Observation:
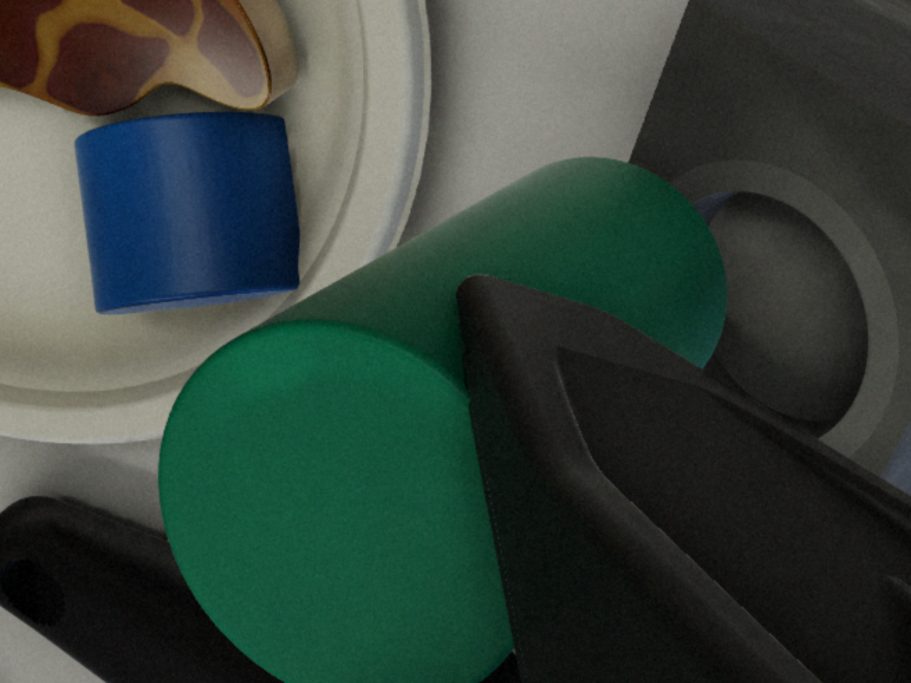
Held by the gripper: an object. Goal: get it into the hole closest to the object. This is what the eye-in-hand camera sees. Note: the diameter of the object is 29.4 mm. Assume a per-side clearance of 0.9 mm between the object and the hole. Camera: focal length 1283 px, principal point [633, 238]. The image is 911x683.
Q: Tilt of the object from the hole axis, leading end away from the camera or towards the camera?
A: away
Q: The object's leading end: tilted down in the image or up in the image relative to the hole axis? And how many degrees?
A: 11 deg up
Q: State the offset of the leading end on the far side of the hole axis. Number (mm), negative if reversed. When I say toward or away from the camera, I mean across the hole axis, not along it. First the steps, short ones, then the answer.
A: Leading end at [599, 285], hole at [748, 322]
Gap along the axis ≈ 15.8 mm
Pushed straight in, it lands at [681, 257]
Its miss has a component of 38.4 px away from the camera
Scale that way ≈ 6.72 px/mm
Offset = 38.4 / 6.72 = 5.7 mm
=> 5.7
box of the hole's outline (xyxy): [642, 191, 868, 450]
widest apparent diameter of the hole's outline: 266 px
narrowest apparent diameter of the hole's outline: 215 px
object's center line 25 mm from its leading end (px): [517, 360]
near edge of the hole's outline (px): [856, 283]
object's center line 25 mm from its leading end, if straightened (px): [437, 340]
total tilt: 21 deg
